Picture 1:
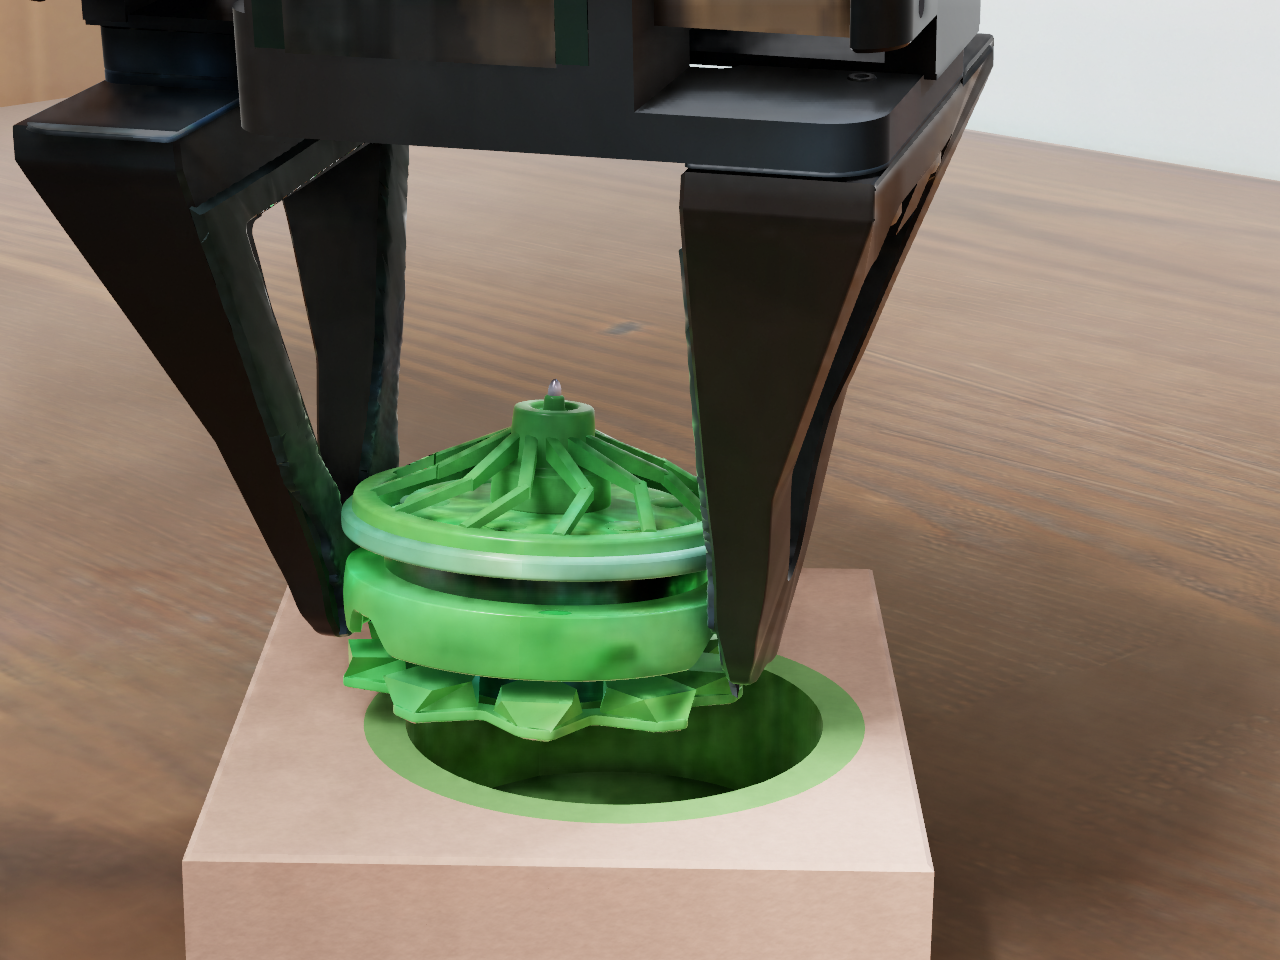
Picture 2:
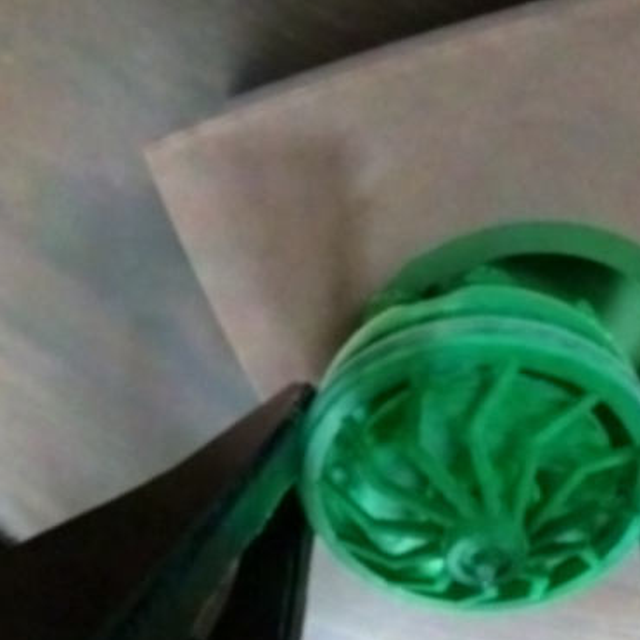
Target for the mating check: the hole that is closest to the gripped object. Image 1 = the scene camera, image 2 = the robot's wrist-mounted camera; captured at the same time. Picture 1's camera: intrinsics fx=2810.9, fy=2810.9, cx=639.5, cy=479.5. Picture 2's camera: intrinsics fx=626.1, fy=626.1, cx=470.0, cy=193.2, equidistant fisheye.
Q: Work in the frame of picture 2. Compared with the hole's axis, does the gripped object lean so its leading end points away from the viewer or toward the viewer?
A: away
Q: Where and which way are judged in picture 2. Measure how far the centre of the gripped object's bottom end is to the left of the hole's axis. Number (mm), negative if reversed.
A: 9
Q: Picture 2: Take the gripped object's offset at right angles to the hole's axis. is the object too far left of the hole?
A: yes
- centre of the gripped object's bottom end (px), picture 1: (543, 683)
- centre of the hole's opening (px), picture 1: (613, 718)
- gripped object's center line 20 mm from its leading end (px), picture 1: (549, 527)
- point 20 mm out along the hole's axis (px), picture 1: (615, 566)
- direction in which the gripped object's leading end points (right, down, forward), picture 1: [-0.04, 0.98, 0.21]
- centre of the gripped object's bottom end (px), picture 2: (478, 406)
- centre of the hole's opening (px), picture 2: (532, 390)
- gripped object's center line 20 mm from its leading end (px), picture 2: (481, 483)
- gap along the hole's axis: 4 mm
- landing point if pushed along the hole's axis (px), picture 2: (478, 393)
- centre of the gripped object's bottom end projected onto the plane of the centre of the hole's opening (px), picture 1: (543, 710)
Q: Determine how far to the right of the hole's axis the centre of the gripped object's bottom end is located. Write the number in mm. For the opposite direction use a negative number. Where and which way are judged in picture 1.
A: -9
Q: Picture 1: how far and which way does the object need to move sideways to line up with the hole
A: 9 mm right
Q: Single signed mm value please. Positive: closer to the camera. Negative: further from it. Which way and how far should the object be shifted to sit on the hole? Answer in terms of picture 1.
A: 2
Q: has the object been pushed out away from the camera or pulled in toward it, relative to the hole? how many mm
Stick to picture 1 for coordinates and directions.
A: pushed out away from the camera, 2 mm
